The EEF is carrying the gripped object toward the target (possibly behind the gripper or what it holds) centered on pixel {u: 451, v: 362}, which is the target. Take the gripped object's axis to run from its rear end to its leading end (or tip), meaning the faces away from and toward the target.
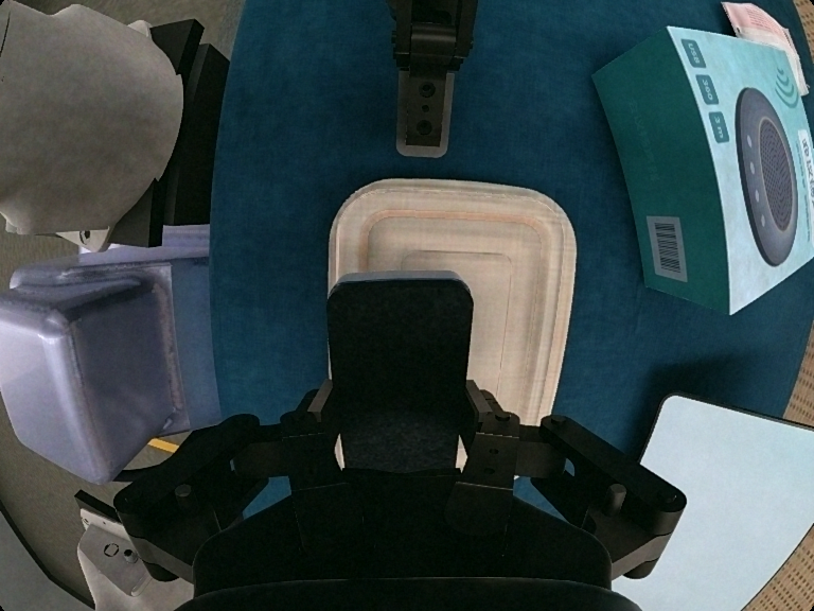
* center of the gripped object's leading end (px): [399, 386]
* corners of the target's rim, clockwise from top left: [360, 207], [552, 219], [513, 471], [361, 474]
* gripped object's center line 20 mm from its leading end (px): [399, 412]
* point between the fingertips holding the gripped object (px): [399, 403]
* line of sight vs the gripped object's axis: 34.3 degrees
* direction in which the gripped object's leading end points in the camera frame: [-0.03, -0.36, 0.93]
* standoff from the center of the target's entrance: 14.3 mm
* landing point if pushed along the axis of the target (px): [398, 374]
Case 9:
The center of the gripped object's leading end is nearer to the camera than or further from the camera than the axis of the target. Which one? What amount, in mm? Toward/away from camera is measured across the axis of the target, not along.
further, 0.8 mm
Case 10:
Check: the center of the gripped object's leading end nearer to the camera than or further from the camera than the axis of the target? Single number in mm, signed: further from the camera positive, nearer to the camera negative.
0.8
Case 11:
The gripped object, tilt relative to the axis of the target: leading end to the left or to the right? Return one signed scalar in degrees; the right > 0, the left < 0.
1.6
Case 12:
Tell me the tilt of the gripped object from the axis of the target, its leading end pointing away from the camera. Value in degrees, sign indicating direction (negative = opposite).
-7.4
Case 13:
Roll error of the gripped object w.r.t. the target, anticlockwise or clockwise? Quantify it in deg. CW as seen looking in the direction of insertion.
anticlockwise, 1.9 degrees
